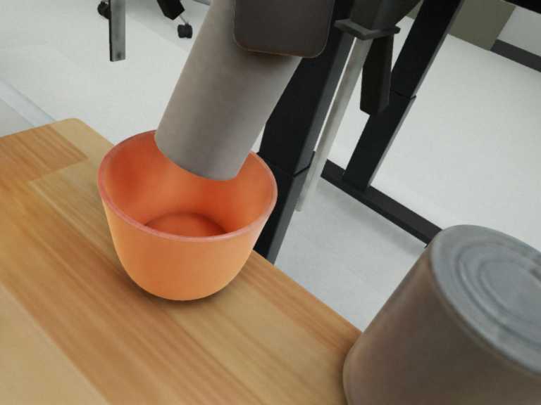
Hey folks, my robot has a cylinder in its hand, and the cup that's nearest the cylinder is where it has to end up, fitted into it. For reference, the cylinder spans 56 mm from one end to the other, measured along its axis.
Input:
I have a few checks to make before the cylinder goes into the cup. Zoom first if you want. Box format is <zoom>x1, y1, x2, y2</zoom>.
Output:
<zoom>60, 0, 370, 310</zoom>
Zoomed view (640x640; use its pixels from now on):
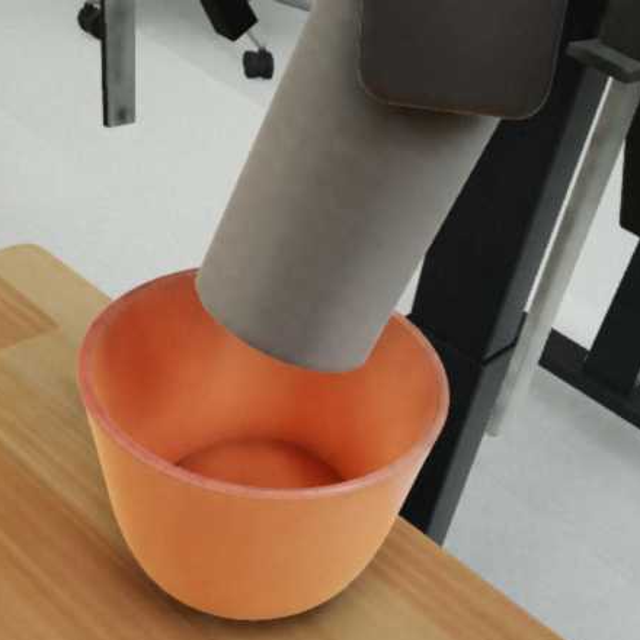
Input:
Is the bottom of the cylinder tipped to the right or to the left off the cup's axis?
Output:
left
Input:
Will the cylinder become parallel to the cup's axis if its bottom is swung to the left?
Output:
no
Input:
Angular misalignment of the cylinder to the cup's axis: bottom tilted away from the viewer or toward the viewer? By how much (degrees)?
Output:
10° toward
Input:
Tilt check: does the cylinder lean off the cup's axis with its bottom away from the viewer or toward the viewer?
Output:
toward
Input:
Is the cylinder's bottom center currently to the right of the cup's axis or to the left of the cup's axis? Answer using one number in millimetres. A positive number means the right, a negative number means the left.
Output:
0.6
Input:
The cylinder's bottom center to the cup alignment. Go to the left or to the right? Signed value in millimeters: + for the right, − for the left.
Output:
-0.6
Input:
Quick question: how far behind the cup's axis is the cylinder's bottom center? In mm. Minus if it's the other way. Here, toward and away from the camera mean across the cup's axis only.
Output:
-0.3
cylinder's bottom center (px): (283, 319)
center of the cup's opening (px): (274, 361)
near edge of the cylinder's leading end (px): (283, 364)
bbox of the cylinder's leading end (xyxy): [193, 267, 365, 375]
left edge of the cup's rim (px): (95, 338)
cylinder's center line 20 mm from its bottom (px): (339, 205)
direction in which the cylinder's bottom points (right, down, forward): [-0.49, 0.76, 0.43]
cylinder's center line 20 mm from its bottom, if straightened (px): (297, 201)
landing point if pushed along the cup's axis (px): (278, 363)
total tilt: 20°
